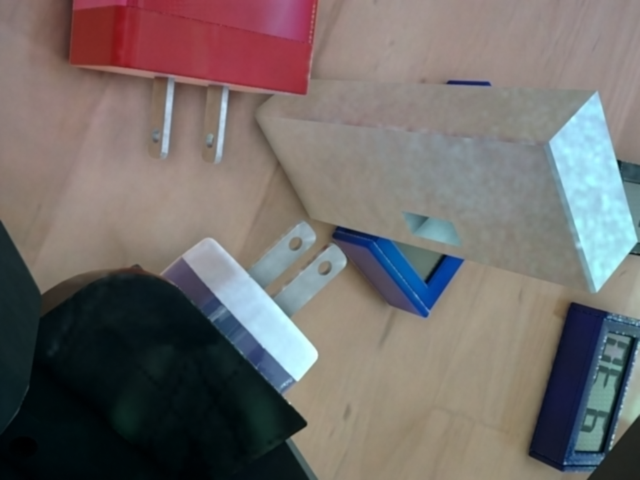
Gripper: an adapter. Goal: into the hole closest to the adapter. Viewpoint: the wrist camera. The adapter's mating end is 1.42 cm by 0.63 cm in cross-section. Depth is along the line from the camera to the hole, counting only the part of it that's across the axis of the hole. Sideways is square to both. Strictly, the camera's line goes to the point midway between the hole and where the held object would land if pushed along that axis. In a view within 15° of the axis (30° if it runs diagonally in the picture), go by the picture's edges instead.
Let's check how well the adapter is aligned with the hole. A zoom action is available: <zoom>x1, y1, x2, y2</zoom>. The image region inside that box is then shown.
<zoom>150, 0, 540, 390</zoom>
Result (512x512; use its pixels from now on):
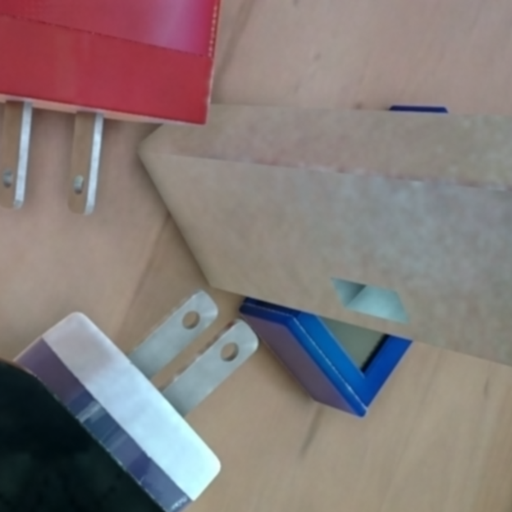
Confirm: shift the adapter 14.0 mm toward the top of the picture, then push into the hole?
Not yet. That move goes the wrong way. Swing the adapter's tail end 16 deg toward the viewer, pivoting on its leading end. Roll it 3 deg anticlockwise, as seen from its tail end. Move the adapter 14.0 mm toward the bottom of the picture. Then push it straight in.
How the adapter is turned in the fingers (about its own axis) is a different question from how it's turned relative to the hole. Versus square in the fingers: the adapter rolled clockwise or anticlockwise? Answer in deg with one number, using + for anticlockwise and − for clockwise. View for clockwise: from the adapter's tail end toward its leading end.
-7
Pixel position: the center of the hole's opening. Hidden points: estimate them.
[369, 300]
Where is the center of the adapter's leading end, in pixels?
[229, 313]
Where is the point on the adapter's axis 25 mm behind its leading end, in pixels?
[109, 424]
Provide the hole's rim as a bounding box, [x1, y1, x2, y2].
[329, 276, 411, 324]
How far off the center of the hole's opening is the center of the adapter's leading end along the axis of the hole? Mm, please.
19.2 mm
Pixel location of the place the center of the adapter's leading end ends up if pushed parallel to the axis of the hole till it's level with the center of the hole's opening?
[308, 238]
